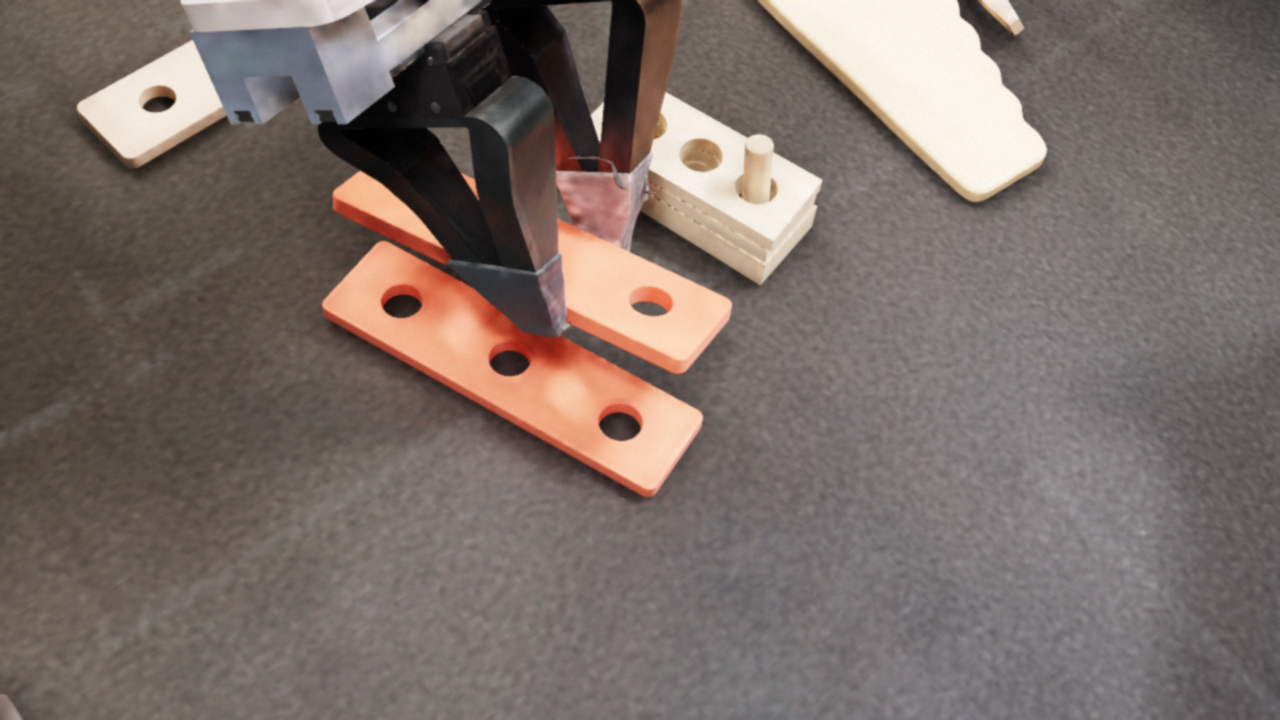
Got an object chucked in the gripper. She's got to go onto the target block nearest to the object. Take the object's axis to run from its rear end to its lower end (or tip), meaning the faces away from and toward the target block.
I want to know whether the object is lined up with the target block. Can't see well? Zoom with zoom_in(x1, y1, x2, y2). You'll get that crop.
zoom_in(210, 0, 900, 690)
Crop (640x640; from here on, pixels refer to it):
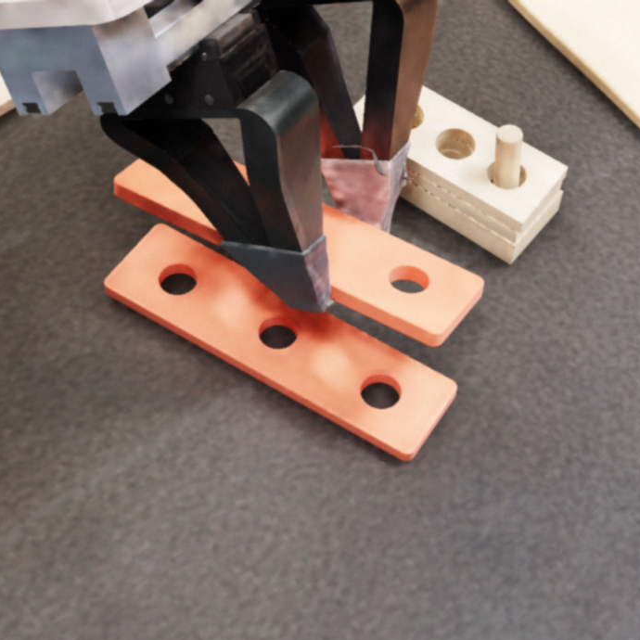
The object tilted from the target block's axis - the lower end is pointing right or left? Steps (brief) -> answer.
Lower end at [294, 244]
10 mm back along its center line: [297, 217]
If it were straight, that would be at [295, 223]
The difference has a component of 2.3 px right
At about 3.53 px/mm, that's 2.3 / 3.53 = 0.7 mm
Its rear end leans asin(0.7 / 10) = 4° that way, so its lower end points left
Answer: Left
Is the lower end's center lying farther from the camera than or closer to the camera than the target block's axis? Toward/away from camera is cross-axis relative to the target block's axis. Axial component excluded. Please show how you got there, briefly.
Lower end at [294, 244], target block at [278, 333]
Gap along the axis ≈ 27.0 mm
Pushed straight on, it lands at [293, 297]
Its miss has a component of 36.1 px farther from the camera
Scale that way ≈ 2.73 px/mm
Offset = 36.1 / 2.73 = 13.2 mm
Answer: Farther
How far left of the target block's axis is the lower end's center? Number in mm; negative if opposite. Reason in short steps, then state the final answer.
Lower end at [294, 244], target block at [278, 333]
Gap along the axis ≈ 27.0 mm
Pushed straight on, it lands at [293, 297]
Its miss has a component of 14.9 px right
Scale that way ≈ 3.3 px/mm
Offset = 14.9 / 3.3 = 4.5 mm
Answer: -4.5
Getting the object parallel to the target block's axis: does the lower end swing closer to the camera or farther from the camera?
Farther
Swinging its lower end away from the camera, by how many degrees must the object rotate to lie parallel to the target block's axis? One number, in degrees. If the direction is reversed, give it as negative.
13
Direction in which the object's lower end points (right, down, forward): [-0.13, 0.72, 0.69]
